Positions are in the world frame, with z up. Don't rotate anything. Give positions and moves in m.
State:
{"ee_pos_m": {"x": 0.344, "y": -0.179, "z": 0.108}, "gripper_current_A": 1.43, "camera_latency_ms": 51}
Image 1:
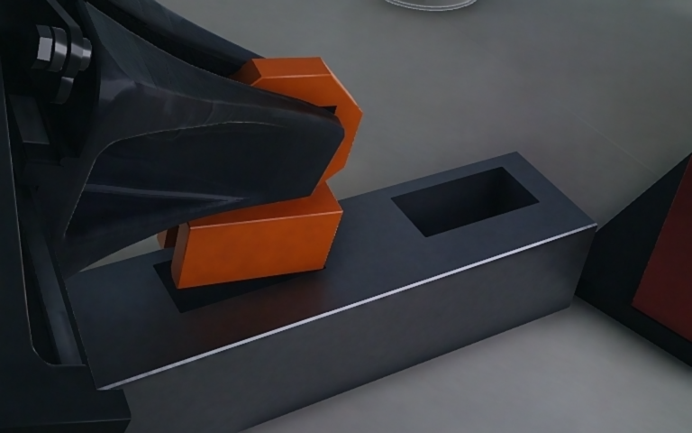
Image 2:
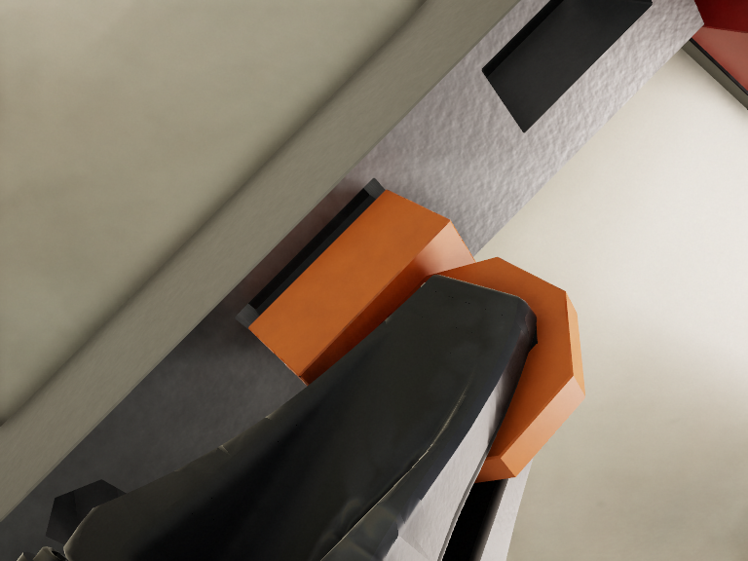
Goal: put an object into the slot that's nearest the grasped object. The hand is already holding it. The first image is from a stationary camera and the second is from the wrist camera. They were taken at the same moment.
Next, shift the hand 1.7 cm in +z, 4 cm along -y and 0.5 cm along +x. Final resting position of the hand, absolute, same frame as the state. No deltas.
{"x": 0.349, "y": -0.219, "z": 0.125}
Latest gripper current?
1.43 A
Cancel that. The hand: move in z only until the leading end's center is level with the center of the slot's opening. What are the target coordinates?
{"x": 0.344, "y": -0.179, "z": 0.103}
